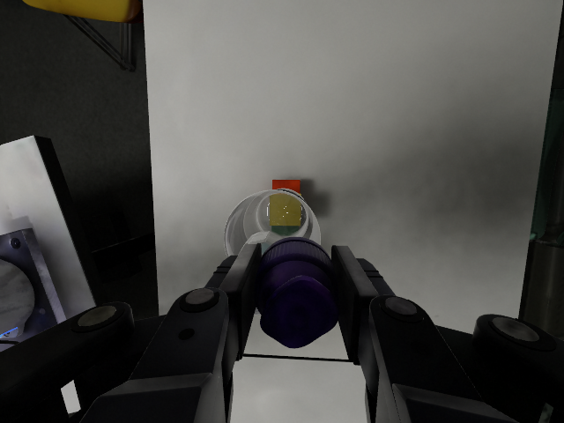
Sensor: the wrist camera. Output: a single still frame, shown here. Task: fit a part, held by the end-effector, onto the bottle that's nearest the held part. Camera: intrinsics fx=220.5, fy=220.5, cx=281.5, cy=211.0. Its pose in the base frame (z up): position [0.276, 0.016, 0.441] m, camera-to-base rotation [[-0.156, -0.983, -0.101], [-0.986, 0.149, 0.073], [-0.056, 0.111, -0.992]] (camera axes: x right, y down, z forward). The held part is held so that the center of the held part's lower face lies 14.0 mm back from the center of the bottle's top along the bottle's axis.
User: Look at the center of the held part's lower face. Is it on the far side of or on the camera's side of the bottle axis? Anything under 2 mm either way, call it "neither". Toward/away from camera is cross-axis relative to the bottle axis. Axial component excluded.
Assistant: Camera's side
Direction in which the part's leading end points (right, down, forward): [0.05, -0.21, 0.98]
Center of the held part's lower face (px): (295, 272)
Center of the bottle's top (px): (261, 265)

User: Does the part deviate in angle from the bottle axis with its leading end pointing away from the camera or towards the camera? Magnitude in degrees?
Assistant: 6 degrees towards

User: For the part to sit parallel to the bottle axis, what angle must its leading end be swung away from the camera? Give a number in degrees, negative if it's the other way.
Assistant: 6
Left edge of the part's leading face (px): (258, 264)
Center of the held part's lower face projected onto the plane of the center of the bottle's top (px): (295, 261)
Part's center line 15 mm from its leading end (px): (296, 292)
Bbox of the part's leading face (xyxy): [258, 236, 332, 305]

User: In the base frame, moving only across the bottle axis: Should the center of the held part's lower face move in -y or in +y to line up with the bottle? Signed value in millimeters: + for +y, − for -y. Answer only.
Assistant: 17

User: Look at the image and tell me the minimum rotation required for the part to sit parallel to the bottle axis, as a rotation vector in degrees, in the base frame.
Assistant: [1, 6, 0]

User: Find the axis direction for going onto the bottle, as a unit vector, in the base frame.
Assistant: [0.00, 0.00, -1.00]

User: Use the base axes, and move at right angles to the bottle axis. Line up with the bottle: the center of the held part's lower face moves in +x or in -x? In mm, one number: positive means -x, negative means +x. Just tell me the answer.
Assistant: 0

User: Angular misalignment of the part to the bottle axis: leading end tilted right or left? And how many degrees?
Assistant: 1 degree left

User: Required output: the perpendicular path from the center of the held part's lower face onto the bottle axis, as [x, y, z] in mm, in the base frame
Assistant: [0.2, 17.2, 0.0]
